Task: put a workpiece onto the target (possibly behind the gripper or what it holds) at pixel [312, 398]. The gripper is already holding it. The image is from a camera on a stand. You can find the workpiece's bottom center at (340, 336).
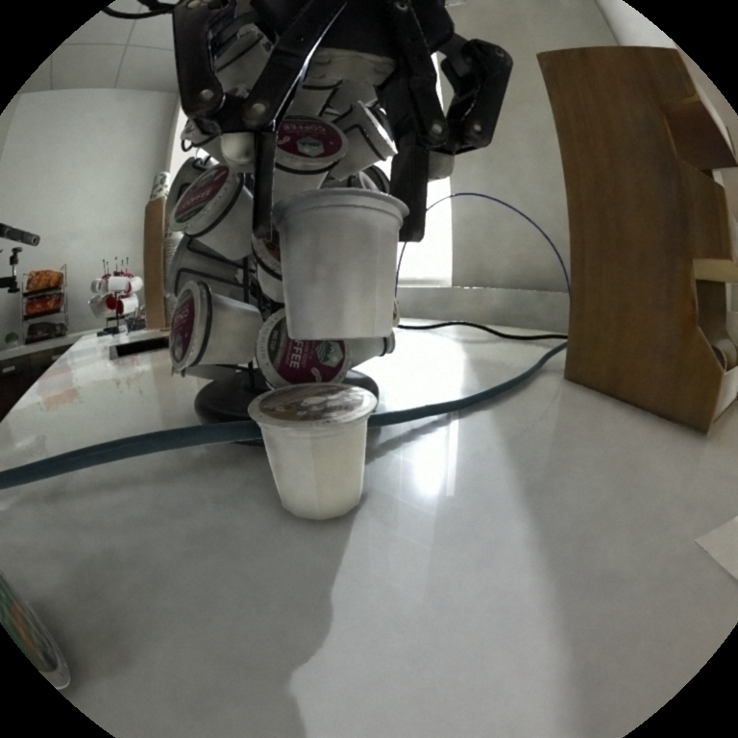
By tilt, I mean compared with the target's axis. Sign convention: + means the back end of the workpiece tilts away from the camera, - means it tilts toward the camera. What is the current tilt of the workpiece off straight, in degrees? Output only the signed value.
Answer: +5
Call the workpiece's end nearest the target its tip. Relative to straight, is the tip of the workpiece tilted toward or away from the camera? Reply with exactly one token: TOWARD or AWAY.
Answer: TOWARD
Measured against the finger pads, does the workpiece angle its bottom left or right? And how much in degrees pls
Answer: 0°
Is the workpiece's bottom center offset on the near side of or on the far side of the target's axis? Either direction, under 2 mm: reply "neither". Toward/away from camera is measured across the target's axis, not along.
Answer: near side
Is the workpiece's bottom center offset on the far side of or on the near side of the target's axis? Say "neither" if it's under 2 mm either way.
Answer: near side
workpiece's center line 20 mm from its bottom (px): (339, 280)
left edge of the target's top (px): (249, 401)
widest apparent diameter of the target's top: 129 px
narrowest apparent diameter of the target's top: 44 px
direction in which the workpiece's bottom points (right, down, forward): [0.02, 0.99, 0.16]
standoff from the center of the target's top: 24 mm
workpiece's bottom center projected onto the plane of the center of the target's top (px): (343, 401)
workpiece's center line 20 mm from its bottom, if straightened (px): (339, 280)
